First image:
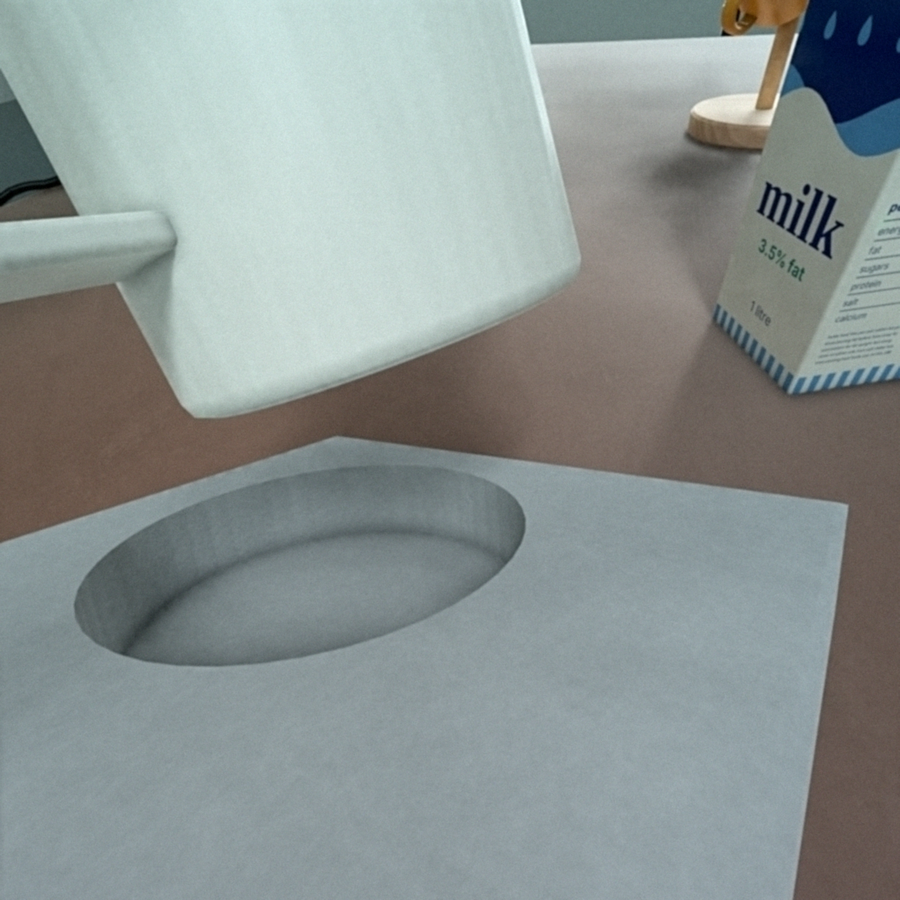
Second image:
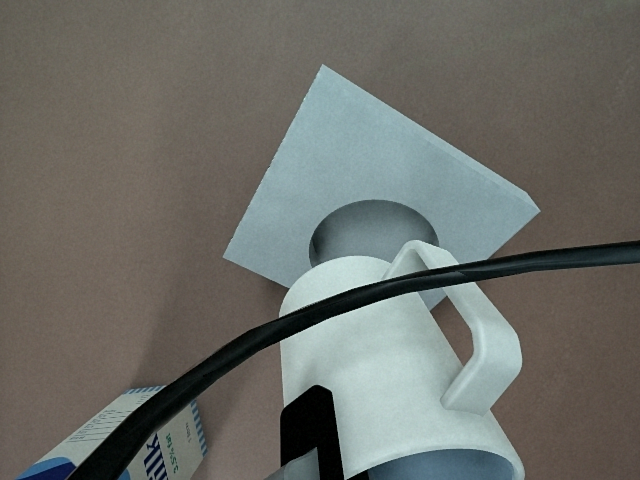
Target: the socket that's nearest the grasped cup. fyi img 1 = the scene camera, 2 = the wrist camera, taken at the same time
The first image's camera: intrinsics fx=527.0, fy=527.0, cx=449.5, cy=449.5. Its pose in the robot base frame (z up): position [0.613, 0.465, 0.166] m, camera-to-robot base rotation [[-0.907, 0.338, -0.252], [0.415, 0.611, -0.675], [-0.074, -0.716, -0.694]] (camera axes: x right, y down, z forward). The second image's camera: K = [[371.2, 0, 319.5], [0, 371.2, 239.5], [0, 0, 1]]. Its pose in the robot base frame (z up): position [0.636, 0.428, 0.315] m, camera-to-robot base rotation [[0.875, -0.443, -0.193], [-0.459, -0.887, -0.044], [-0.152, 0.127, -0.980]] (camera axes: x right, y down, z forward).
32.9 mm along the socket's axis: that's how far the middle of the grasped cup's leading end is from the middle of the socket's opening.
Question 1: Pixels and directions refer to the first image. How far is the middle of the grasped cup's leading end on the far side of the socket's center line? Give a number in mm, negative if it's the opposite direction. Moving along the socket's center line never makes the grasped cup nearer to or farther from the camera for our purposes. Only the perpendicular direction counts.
9

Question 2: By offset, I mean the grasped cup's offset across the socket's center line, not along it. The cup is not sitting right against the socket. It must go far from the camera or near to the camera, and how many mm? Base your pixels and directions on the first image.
Near to the camera, by 9 mm.

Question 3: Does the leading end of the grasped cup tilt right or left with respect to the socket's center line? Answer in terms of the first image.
Right

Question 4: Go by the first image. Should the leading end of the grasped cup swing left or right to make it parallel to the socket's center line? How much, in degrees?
14° left
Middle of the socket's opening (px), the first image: (319,528)
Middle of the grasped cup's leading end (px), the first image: (389,345)
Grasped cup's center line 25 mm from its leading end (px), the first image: (341,217)
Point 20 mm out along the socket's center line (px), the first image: (302,429)
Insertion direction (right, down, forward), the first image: [0.09, 0.96, 0.27]
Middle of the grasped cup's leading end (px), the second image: (347,310)
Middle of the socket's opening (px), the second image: (372,256)
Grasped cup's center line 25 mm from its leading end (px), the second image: (357,343)
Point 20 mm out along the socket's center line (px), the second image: (373,277)
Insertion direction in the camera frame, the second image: [0.09, -0.58, 0.81]
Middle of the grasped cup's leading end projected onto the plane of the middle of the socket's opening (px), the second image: (348,273)
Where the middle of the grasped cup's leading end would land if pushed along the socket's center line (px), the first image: (407,498)

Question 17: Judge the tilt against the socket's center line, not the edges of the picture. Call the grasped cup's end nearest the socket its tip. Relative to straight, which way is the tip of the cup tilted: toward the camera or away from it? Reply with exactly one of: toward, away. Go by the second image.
away

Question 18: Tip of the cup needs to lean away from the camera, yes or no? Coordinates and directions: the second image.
No
